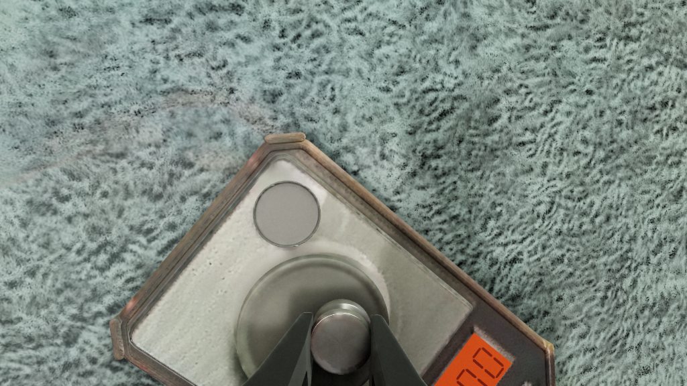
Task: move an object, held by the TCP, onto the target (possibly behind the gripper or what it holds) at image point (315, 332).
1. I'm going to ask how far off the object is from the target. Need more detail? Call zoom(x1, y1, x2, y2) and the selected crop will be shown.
zoom(180, 66, 500, 386)
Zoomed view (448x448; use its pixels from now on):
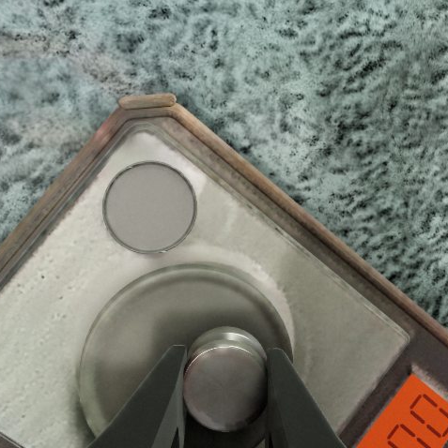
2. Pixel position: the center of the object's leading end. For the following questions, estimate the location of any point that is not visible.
x=226, y=365
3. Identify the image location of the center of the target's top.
x=189, y=373
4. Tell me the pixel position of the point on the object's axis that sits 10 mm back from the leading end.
x=225, y=387
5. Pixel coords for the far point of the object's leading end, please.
x=239, y=403
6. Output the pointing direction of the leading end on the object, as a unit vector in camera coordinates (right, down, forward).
[0.02, -0.05, 1.00]
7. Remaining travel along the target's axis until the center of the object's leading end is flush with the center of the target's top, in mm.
3.5 mm
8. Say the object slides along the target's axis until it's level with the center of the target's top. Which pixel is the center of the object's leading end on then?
x=223, y=359
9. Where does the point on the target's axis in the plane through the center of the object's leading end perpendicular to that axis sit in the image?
x=191, y=381
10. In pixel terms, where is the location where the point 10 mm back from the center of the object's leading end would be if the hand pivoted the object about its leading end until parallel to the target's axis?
x=236, y=387
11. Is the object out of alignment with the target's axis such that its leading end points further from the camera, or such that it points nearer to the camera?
Further
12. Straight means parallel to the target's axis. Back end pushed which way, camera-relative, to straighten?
Away from the camera.
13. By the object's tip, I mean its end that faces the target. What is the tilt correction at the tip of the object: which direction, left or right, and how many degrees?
Left, 11°
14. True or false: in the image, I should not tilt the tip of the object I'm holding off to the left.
False
